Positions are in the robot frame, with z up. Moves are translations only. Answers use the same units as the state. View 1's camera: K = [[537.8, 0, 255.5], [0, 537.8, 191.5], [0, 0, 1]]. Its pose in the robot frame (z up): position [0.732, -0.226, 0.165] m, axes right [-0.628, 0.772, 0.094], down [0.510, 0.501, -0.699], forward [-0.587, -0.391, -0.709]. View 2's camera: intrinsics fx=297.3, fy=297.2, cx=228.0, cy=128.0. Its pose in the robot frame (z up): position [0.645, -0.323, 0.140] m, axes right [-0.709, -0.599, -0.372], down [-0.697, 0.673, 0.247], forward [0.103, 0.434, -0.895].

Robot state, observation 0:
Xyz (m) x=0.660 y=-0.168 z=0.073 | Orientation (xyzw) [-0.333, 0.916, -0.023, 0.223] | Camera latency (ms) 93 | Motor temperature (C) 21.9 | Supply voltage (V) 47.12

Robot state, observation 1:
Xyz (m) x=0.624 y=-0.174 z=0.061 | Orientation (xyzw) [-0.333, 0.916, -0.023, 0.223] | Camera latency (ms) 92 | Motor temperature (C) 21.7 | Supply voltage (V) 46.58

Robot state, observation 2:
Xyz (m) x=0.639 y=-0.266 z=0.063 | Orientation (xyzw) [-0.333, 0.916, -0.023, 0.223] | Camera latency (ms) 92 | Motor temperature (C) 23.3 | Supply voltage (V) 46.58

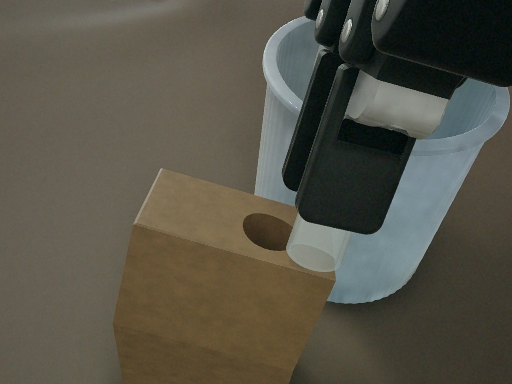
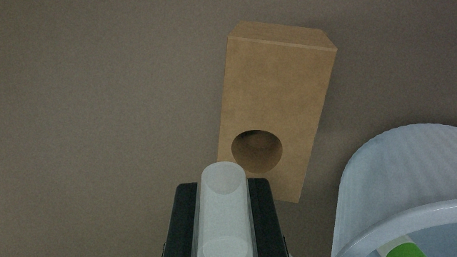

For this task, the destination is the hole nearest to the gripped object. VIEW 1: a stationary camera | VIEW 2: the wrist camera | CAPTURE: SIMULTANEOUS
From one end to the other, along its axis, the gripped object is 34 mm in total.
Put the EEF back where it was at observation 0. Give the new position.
x=0.660 y=-0.168 z=0.073
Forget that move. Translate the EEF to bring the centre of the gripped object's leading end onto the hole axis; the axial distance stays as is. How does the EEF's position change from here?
x=-0.002 y=-0.015 z=-0.001
